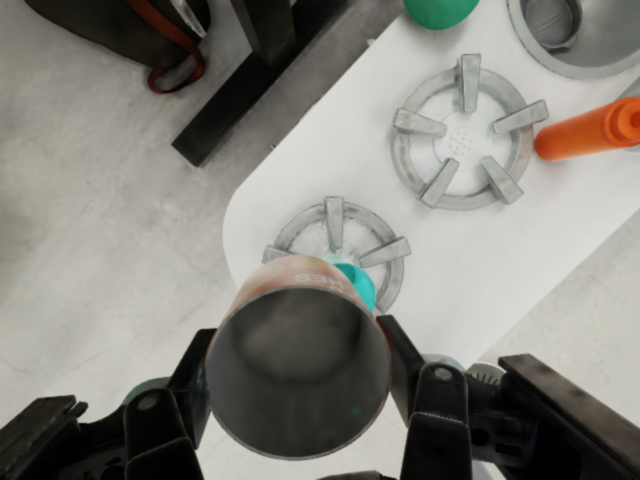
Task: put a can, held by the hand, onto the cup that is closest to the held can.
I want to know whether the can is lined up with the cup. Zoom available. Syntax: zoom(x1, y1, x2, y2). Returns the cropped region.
zoom(150, 150, 410, 410)
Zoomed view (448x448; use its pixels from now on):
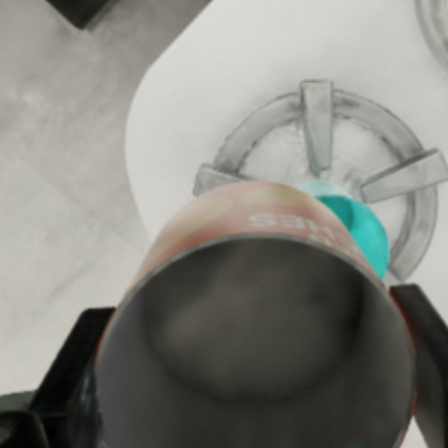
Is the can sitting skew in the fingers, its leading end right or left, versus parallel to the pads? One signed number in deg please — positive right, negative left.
0
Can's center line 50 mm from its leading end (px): (258, 376)
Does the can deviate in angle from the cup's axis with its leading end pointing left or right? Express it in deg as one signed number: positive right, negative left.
-4
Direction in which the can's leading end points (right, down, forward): [-0.08, -0.14, 0.99]
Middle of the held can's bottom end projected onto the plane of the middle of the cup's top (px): (262, 235)
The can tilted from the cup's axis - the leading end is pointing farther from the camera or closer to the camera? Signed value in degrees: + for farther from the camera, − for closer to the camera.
-1
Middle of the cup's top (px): (330, 254)
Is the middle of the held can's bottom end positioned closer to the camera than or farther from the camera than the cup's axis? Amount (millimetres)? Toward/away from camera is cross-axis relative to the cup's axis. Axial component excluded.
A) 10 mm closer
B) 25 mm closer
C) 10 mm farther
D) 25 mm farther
A
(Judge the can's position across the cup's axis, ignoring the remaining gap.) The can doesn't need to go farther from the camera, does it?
Yes, it does.
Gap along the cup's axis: 59 mm
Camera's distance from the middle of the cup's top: 23.1 cm
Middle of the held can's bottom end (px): (254, 287)
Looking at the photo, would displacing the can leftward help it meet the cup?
No
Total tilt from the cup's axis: 4°
